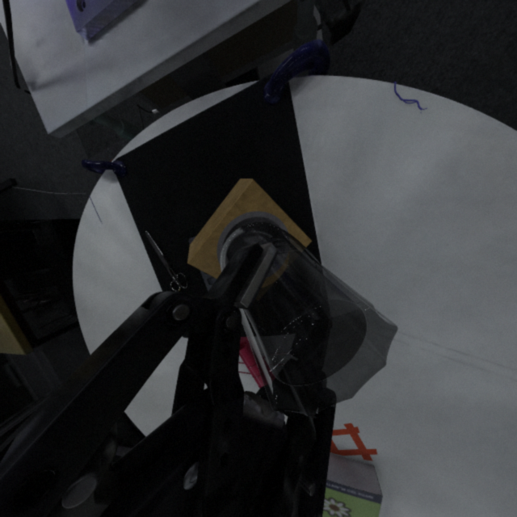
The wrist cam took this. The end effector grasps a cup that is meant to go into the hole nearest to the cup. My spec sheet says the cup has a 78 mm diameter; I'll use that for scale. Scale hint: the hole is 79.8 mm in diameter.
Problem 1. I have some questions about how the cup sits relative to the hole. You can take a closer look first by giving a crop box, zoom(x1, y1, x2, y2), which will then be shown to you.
zoom(90, 130, 350, 390)
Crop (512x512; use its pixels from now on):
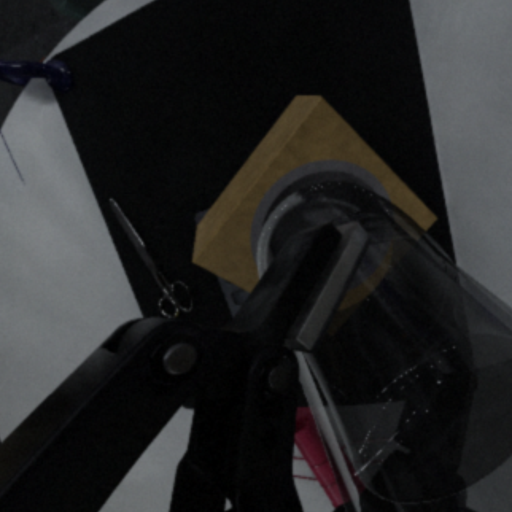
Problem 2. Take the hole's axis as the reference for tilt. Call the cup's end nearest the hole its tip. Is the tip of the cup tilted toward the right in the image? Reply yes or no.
yes
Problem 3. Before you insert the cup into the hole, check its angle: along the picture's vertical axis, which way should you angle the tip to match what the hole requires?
Up
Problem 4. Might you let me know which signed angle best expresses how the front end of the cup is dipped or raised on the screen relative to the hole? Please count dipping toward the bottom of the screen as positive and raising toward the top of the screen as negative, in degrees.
+4°
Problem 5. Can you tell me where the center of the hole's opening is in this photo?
[327, 236]
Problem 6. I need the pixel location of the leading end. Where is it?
[331, 253]
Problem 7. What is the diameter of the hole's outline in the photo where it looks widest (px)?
130 px
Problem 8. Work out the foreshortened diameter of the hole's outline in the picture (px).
115 px
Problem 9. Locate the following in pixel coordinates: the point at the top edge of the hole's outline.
[326, 170]
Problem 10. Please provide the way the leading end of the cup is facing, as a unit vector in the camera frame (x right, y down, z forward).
[-0.27, -0.36, 0.89]
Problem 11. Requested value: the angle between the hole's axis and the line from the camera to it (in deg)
29°
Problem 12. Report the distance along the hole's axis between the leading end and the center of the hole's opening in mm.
27 mm
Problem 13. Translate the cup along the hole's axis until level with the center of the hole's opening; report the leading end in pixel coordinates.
[317, 235]
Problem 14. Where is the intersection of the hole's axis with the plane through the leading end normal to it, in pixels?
[341, 254]
